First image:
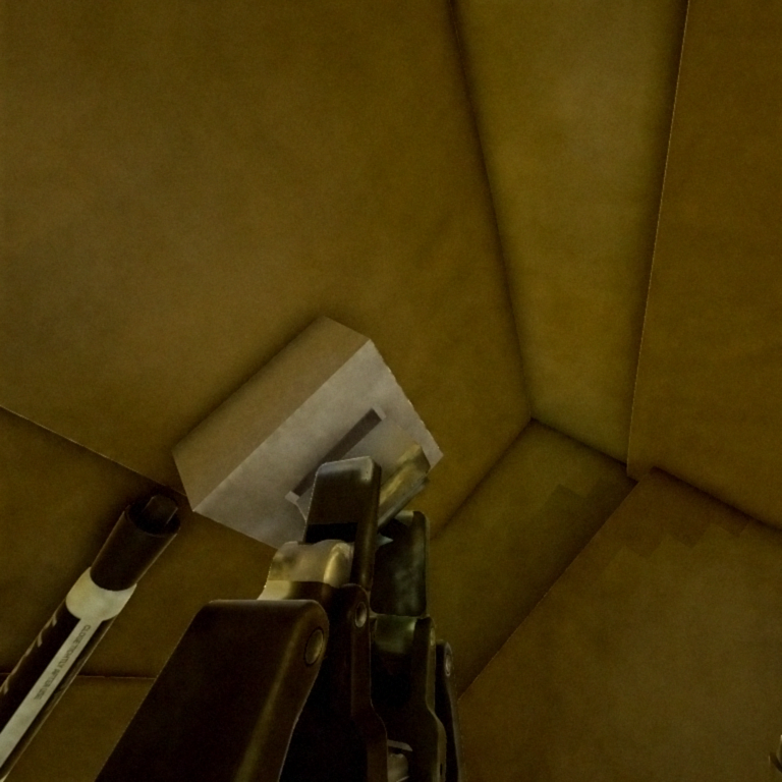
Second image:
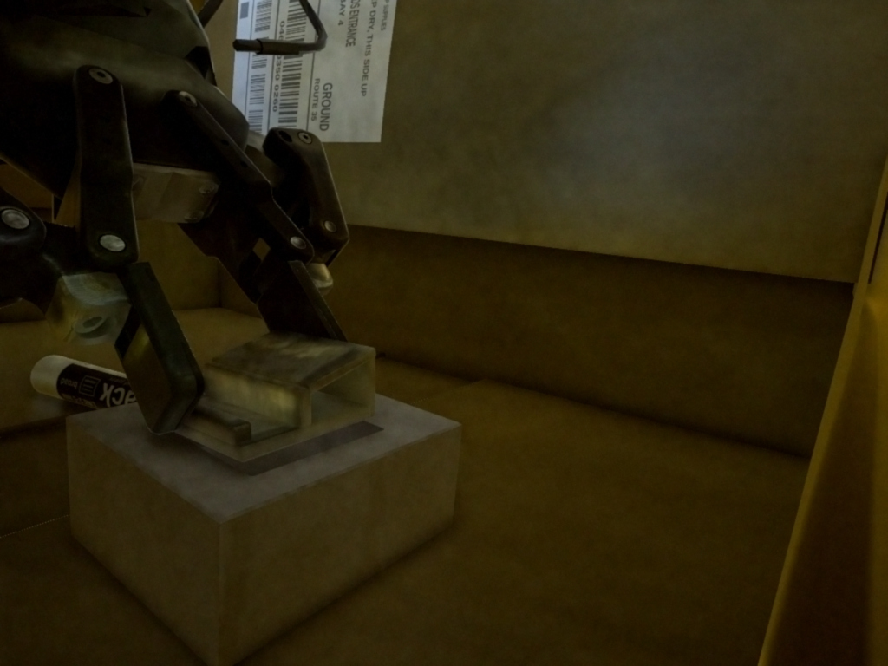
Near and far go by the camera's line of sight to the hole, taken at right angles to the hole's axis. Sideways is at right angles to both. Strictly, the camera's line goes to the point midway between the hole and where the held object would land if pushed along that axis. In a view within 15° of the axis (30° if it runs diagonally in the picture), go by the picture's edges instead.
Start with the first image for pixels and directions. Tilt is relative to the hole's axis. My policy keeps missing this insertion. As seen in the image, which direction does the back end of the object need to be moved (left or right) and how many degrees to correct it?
Right, 4 degrees

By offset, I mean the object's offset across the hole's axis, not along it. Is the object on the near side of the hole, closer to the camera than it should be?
No
